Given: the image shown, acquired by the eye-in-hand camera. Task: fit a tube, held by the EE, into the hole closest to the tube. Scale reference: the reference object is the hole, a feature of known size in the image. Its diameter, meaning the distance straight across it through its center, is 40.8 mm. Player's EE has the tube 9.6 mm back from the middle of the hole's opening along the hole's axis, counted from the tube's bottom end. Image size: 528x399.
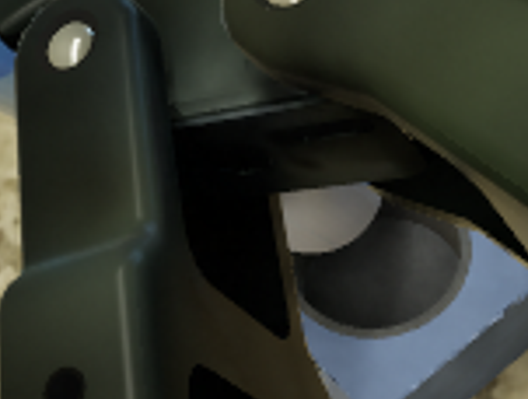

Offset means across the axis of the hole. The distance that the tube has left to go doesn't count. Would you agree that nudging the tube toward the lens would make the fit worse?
No
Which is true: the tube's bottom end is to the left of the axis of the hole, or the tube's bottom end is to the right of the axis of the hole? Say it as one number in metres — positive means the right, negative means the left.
-0.009
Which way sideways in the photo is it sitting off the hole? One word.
left
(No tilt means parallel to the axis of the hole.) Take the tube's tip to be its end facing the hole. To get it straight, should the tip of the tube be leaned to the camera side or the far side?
Lean it 17° to the camera side.
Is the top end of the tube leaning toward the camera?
Yes
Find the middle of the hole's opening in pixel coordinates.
(372, 249)
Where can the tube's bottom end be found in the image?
(313, 183)
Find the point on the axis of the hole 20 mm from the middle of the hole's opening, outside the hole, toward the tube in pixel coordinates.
(361, 211)
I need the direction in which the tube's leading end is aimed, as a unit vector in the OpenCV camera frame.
[0.46, 0.22, 0.86]
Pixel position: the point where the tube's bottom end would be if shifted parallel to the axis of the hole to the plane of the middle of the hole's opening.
(319, 201)
